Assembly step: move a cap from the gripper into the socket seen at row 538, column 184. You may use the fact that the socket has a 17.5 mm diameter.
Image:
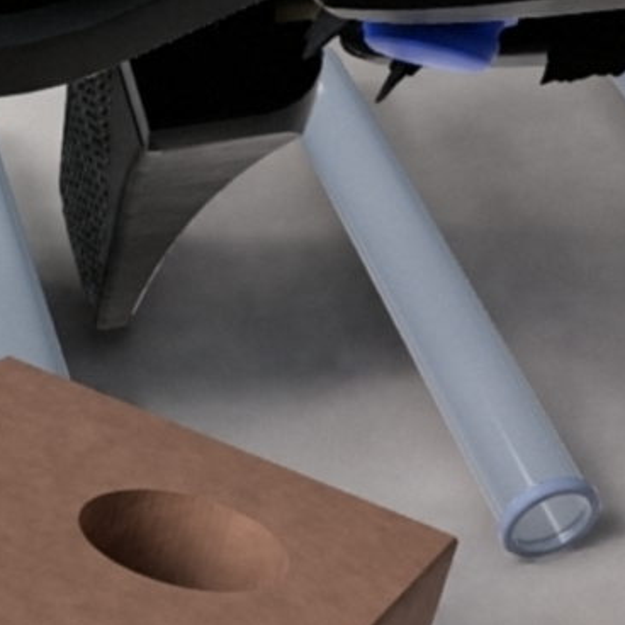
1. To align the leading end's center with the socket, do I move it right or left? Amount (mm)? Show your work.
Leading end at (426, 58), socket at (184, 538)
Gap along the axis ≈ 40.5 mm
Pushed straight in, it lands at (296, 514)
Its miss has a component of 101.8 px right
Scale that way ≈ 11.82 px/mm
Offset = 101.8 / 11.82 = 8.6 mm
=> 8.6 mm left
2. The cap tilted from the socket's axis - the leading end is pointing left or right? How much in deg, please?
3° right
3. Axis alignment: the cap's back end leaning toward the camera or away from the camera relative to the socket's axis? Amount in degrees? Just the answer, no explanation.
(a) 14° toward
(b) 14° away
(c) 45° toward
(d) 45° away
b
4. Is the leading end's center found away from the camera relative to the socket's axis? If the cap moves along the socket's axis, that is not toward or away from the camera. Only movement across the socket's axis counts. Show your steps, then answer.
Leading end at (426, 58), socket at (184, 538)
Gap along the axis ≈ 40.5 mm
Pushed straight in, it lands at (296, 514)
Its miss has a component of 52.4 px away from the camera
Scale that way ≈ 4.81 px/mm
Offset = 52.4 / 4.81 = 10.9 mm
=> Yes
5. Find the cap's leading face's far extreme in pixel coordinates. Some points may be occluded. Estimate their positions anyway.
(422, 66)
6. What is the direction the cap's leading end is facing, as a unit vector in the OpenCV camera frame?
[-0.21, 0.97, 0.12]
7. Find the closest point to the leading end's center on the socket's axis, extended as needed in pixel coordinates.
(311, 44)
